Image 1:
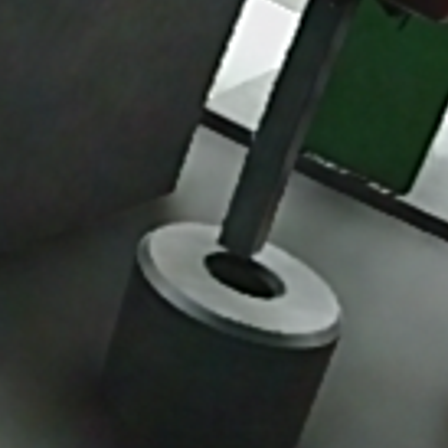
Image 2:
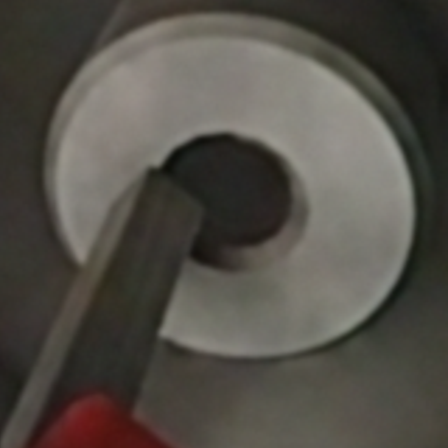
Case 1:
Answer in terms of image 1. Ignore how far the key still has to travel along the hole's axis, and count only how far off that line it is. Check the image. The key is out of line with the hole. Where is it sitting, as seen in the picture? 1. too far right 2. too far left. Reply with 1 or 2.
2
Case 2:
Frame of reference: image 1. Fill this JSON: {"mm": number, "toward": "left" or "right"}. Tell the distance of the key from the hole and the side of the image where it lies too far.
{"mm": 3, "toward": "left"}
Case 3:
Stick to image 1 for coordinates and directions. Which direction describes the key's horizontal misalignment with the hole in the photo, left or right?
Left
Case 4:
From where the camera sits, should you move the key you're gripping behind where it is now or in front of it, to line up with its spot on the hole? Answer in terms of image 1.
In front
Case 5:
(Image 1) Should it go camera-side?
Yes.
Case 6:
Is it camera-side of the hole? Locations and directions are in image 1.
No.
